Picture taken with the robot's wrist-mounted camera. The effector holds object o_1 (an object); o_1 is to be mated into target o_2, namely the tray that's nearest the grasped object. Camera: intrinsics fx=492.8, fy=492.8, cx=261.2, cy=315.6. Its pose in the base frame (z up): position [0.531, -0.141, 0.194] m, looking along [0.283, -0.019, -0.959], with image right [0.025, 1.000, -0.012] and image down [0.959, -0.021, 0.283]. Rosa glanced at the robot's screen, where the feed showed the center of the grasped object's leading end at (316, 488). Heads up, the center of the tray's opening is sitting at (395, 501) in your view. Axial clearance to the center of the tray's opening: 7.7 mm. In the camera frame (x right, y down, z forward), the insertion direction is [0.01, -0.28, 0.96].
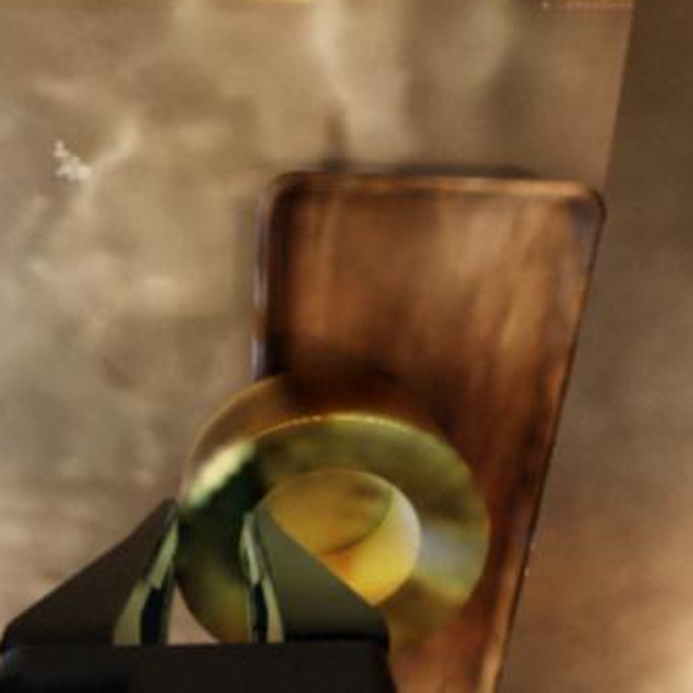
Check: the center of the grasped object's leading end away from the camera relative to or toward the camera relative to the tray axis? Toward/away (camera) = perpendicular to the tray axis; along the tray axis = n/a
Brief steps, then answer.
Leading end at (316, 488), tray at (395, 501)
Gap along the axis ≈ 7.7 mm
Pushed straight in, it lands at (314, 476)
Its miss has a component of 42.7 px toward the camera
Scale that way ≈ 2.17 px/mm
Offset = 42.7 / 2.17 = 19.7 mm
Final answer: Toward

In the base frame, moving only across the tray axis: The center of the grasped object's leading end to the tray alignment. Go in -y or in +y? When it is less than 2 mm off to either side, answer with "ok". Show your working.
Move right ≈ 28.2 mm, along [-0.25, 0.97, 0.00]
Move away from the camera ≈ 19.6 mm, along [0.97, 0.25, 0.00]
y: 28.2 × 0.97 + 19.6 × 0.25 = 32.3 mm
Final answer: +y

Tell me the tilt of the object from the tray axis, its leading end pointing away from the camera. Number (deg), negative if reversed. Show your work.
Leading end at (316, 488)
30 mm back along its center line: (330, 547)
If it were straight, that would be at (325, 547)
The difference has a component of 2.0 px away from the camera
At about 2.61 px/mm, that's 2.0 / 2.61 = 0.8 mm
Its back end leans asin(0.8 / 30) = 2° that way, so its leading end points toward the camera
Final answer: -2

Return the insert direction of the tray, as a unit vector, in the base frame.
[0.00, 0.00, -1.00]

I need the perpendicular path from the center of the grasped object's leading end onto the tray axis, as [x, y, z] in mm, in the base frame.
[11.8, 32.3, 0.0]

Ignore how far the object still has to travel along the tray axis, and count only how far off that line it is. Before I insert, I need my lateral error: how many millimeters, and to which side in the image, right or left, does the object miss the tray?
28.2 mm, left

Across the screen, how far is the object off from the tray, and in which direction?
28.2 mm to the left

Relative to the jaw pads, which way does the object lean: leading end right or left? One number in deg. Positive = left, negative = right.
0

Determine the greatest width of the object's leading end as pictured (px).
265 px

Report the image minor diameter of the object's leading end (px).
224 px

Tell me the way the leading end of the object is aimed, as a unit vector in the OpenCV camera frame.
[-0.05, -0.29, 0.96]

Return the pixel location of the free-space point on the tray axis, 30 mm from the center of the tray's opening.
(417, 558)

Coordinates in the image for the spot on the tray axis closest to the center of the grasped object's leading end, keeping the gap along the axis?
(400, 514)
